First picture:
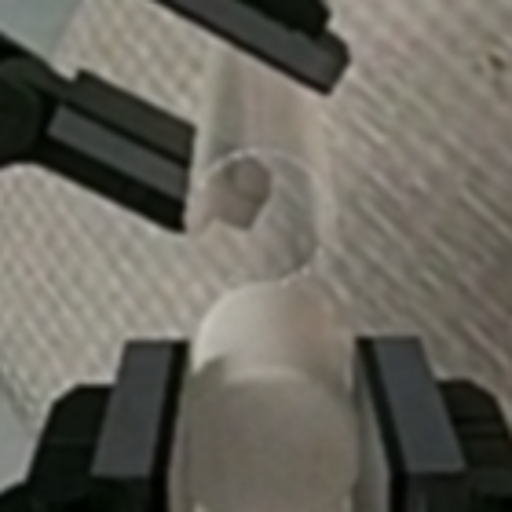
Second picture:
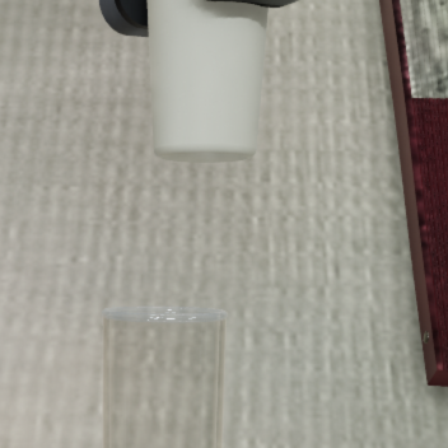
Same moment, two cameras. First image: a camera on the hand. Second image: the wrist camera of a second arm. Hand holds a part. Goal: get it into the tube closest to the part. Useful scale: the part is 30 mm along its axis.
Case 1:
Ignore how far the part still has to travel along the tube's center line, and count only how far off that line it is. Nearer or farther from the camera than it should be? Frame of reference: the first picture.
farther
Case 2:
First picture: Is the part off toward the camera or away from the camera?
away from the camera
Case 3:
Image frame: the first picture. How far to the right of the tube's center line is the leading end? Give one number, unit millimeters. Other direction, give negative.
0.5
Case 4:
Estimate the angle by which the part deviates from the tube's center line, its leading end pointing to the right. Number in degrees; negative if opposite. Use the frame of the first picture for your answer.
0
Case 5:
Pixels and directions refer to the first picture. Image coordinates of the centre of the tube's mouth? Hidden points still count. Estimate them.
(260, 220)
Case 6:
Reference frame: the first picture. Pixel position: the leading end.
(266, 341)
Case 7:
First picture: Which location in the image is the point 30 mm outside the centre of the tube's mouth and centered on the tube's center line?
(261, 305)
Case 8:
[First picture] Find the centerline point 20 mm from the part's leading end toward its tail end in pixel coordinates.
(269, 413)
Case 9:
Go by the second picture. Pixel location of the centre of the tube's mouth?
(164, 310)
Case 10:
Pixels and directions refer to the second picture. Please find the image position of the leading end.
(204, 158)
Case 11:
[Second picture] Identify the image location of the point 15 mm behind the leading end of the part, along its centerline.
(206, 56)
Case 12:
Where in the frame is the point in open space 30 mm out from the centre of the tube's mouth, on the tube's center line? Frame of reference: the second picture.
(168, 111)
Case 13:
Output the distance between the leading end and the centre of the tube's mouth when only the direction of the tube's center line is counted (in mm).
23.8
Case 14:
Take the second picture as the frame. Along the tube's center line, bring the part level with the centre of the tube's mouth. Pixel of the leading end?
(200, 308)
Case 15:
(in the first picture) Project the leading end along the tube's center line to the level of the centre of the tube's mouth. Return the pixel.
(265, 271)
